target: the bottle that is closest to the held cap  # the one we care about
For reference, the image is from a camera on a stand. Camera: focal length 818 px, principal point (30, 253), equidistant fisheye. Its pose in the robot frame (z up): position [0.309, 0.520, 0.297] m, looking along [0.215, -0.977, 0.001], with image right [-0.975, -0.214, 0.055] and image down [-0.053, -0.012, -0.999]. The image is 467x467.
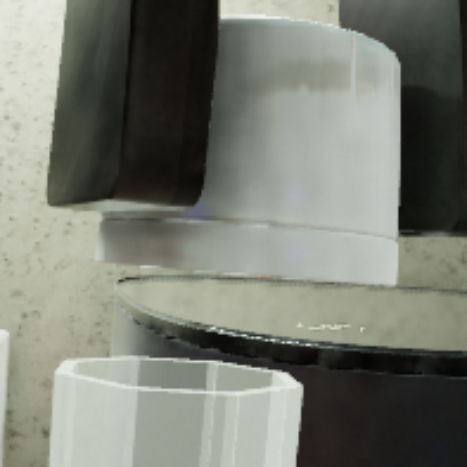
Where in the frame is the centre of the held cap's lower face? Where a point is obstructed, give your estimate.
(246, 275)
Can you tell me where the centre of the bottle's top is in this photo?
(178, 373)
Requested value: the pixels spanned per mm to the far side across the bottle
1.4
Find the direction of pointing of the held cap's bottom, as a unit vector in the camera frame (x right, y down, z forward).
[-0.08, 1.00, 0.01]
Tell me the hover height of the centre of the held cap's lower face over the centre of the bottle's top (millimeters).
10 mm
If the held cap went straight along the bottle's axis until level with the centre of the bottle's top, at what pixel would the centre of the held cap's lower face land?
(239, 372)
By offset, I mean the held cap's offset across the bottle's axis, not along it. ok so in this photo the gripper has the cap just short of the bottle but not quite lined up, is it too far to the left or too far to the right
too far to the right
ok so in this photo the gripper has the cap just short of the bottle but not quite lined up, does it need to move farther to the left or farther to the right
farther to the left
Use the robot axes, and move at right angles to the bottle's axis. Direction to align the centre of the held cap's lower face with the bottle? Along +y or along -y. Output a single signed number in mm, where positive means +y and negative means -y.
3
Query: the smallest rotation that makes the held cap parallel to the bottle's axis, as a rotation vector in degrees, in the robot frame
[0, 1, 0]
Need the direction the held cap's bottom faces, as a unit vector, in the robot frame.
[0.02, 0.00, -1.00]
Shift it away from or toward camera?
Toward
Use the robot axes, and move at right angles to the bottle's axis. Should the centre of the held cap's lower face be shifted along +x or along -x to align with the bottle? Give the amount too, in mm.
+x, 6 mm
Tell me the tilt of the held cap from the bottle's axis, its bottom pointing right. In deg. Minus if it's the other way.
-1
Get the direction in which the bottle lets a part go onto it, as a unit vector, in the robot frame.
[0.00, 0.00, -1.00]
